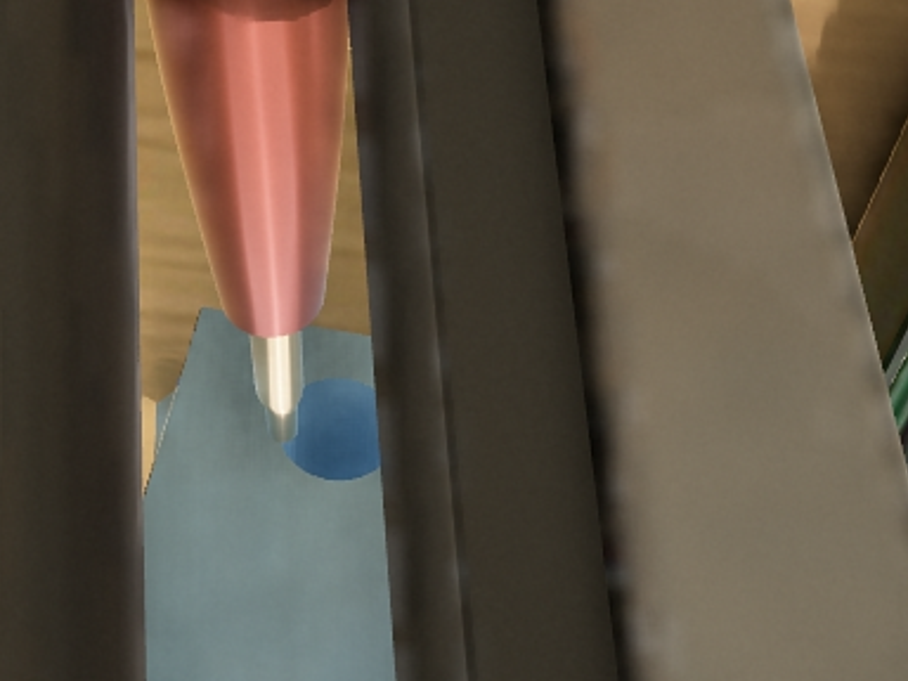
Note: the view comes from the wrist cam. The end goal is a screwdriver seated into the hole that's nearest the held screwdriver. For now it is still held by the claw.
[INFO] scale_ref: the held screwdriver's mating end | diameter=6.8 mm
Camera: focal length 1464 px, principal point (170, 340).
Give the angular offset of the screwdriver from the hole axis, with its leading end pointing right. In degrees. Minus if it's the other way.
1

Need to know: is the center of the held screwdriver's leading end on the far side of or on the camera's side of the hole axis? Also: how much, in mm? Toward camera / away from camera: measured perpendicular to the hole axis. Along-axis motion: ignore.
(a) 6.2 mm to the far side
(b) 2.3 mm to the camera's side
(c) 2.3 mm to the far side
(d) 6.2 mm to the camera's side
b

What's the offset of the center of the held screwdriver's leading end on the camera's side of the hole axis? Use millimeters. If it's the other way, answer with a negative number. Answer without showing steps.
2.3

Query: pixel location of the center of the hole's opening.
(338, 428)

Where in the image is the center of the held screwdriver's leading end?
(284, 443)

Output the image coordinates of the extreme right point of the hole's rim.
(397, 428)

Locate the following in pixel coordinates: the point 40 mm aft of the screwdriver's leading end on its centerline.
(254, 67)

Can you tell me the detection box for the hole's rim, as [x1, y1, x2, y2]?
[279, 378, 397, 480]

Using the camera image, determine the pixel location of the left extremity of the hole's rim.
(278, 427)

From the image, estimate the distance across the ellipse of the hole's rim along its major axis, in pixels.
119 px

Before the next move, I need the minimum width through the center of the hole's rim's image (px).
102 px

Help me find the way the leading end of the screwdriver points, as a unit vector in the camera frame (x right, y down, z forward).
[0.10, 0.54, 0.83]

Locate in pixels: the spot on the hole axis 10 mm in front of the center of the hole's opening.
(340, 357)

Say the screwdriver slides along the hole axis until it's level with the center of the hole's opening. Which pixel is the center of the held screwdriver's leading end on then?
(284, 454)
